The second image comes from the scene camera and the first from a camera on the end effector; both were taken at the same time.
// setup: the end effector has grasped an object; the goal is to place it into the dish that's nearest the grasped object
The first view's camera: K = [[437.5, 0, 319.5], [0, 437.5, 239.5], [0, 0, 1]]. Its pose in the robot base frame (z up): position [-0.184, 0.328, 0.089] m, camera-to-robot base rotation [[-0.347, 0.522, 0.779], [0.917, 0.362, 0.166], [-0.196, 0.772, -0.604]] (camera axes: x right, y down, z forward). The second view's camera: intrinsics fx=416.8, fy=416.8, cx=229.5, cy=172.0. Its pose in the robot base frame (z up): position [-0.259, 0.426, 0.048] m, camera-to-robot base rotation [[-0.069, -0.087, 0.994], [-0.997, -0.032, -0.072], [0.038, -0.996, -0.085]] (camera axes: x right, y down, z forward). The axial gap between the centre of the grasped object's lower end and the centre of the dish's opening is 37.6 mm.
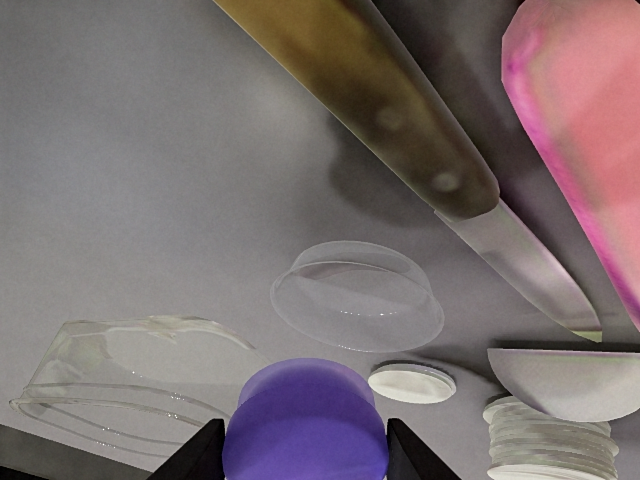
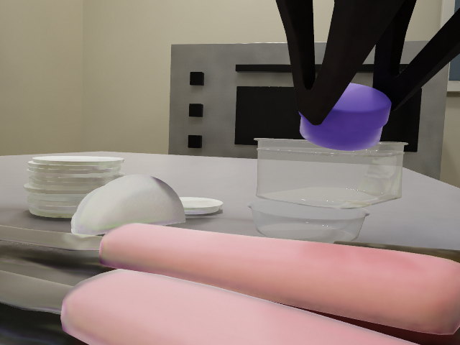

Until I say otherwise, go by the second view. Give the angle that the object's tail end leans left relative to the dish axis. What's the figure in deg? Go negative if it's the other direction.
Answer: -5
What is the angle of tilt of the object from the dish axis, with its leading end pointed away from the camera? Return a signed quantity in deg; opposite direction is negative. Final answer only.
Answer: +25
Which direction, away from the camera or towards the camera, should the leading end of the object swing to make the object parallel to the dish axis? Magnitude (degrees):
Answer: 25° towards
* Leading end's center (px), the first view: (306, 406)
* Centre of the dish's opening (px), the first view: (354, 312)
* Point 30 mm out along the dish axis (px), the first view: (339, 398)
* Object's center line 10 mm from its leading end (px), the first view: (306, 439)
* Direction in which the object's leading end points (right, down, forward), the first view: [-0.01, -0.49, 0.87]
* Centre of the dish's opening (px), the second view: (307, 207)
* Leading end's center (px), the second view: (339, 132)
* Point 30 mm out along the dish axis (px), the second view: (310, 147)
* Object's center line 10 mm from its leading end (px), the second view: (342, 113)
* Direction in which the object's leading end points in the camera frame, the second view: [-0.02, 0.86, 0.50]
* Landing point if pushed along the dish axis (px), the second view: (334, 211)
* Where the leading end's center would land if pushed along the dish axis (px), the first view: (331, 292)
